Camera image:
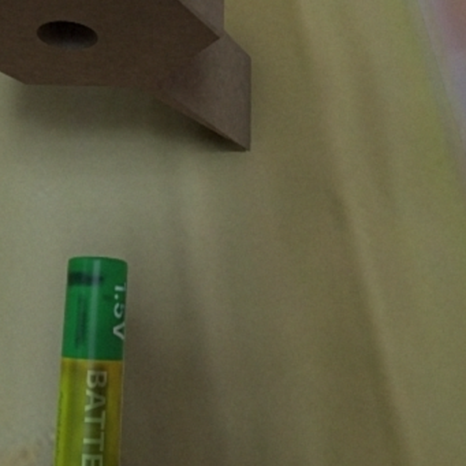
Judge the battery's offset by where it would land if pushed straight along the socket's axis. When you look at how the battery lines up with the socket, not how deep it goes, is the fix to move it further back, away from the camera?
No
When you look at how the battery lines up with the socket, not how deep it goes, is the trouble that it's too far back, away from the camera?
Yes
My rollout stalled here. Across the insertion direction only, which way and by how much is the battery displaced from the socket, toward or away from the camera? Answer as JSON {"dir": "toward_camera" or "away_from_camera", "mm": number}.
{"dir": "away_from_camera", "mm": 4}
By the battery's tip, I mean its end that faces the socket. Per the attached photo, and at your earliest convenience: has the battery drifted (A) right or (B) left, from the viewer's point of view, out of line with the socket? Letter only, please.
A
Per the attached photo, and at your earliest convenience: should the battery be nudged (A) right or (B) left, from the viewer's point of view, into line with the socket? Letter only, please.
B
